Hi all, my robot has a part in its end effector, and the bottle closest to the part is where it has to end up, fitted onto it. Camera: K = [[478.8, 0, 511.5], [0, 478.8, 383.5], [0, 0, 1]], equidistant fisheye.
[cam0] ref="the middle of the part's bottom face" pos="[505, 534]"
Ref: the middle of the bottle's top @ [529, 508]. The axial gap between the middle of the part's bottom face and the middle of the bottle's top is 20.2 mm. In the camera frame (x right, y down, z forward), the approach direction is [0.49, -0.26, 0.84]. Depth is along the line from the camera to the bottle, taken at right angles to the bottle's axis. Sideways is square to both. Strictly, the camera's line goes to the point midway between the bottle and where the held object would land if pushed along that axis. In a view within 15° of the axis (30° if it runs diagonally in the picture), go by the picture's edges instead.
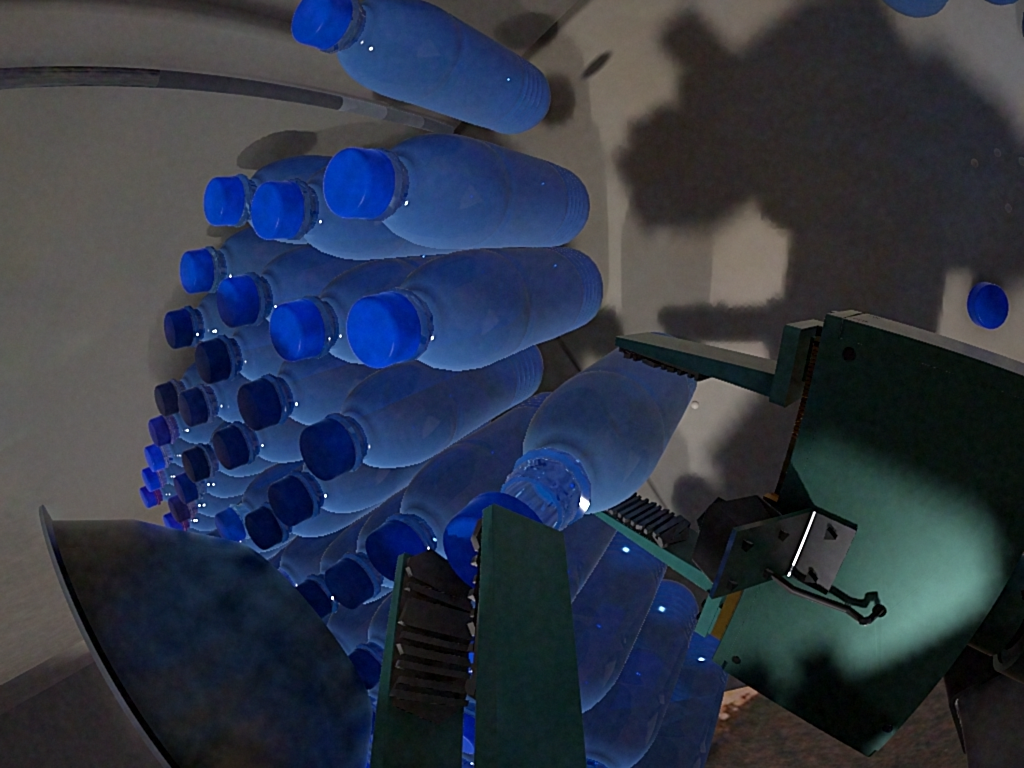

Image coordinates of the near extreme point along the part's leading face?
[531, 508]
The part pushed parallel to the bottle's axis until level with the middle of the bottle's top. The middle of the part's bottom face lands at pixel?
[536, 504]
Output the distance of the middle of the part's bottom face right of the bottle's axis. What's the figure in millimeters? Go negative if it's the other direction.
0.6
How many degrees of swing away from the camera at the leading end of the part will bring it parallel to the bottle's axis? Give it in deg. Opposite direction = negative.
0.7
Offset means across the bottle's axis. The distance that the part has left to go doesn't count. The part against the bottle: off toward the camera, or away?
toward the camera
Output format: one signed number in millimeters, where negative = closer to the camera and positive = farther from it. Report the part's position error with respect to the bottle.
-3.5
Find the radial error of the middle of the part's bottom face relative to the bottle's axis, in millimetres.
3.6 mm
